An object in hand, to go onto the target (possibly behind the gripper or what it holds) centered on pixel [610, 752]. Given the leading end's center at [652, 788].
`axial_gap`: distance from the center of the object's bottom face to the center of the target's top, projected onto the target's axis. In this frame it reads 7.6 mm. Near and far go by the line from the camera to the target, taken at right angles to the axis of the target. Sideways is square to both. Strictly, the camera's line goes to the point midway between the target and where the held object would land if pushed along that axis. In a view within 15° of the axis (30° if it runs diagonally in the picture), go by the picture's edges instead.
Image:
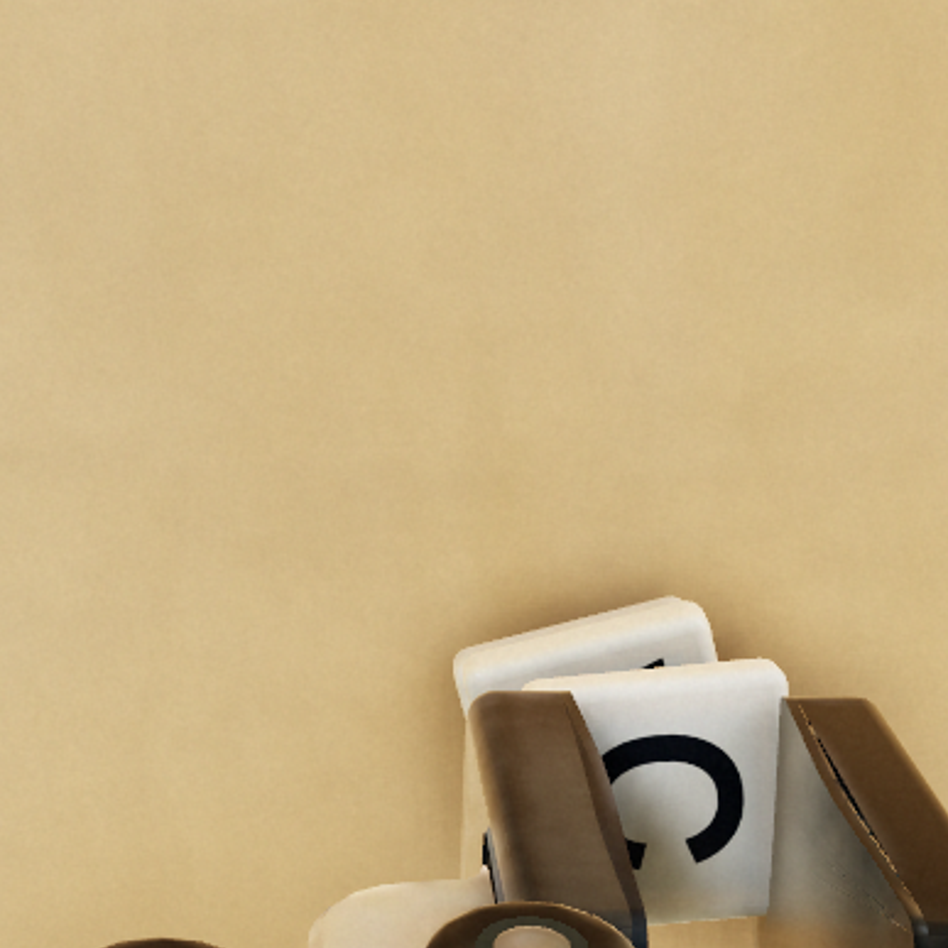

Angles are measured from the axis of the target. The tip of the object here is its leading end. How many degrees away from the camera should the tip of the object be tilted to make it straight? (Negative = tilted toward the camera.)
-9°

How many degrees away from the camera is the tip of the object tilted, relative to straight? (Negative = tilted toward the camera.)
9°

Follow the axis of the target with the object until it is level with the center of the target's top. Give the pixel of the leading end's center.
[637, 740]

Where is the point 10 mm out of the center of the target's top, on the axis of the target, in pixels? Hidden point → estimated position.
[630, 816]

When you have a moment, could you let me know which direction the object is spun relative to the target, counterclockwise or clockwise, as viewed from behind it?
Clockwise

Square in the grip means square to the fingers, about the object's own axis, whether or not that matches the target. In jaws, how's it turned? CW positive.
-6°

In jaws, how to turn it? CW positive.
+6°

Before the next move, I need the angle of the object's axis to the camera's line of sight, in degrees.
21°

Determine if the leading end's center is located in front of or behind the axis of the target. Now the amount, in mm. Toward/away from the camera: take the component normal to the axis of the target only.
In front, 0.3 mm
